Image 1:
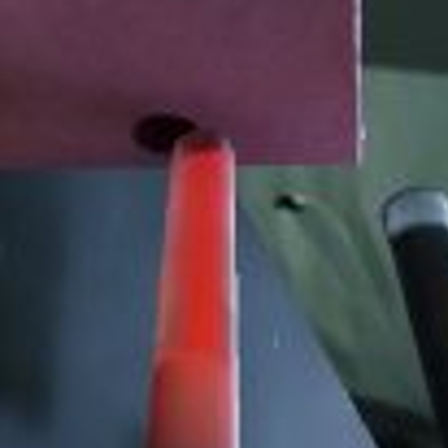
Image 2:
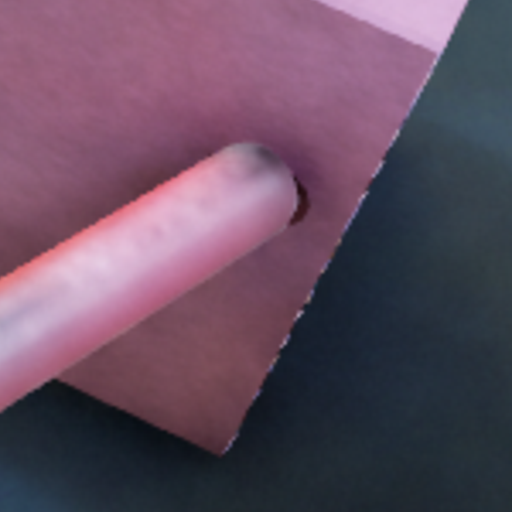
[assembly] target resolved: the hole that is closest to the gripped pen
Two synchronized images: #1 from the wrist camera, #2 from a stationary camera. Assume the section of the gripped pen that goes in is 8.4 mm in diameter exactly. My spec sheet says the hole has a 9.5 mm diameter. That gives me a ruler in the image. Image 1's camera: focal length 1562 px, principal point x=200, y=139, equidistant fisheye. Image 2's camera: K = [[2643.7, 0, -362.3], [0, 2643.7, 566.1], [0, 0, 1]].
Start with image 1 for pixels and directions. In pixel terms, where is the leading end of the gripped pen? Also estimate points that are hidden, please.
x=203, y=148
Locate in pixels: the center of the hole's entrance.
x=166, y=134
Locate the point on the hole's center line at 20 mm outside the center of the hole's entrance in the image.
x=157, y=269
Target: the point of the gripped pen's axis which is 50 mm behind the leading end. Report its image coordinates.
x=192, y=389
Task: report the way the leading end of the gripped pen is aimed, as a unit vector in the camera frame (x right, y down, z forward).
[0.02, -0.49, 0.87]
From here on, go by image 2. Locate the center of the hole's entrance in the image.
x=254, y=189
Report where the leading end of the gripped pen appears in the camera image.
x=272, y=177
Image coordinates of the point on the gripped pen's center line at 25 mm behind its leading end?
x=30, y=325
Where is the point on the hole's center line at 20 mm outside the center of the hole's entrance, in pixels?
x=156, y=382
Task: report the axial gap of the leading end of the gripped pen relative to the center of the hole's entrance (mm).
1.5 mm
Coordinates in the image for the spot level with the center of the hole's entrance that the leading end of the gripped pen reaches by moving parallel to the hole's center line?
x=280, y=163
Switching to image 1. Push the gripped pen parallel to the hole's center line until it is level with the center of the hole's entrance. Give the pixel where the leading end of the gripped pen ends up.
x=203, y=138
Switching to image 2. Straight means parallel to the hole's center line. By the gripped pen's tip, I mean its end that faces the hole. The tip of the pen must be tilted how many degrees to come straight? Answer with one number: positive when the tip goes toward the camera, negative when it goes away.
+3°
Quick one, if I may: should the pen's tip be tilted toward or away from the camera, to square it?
Toward
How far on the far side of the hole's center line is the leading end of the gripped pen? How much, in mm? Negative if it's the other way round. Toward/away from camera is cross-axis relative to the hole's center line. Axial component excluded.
-4.8
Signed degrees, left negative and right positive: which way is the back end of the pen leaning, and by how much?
-27°
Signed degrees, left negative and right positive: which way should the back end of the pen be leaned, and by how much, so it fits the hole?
+27°
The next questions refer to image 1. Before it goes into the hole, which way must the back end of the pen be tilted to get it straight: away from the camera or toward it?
The back end must be tilted 27° away from the camera.
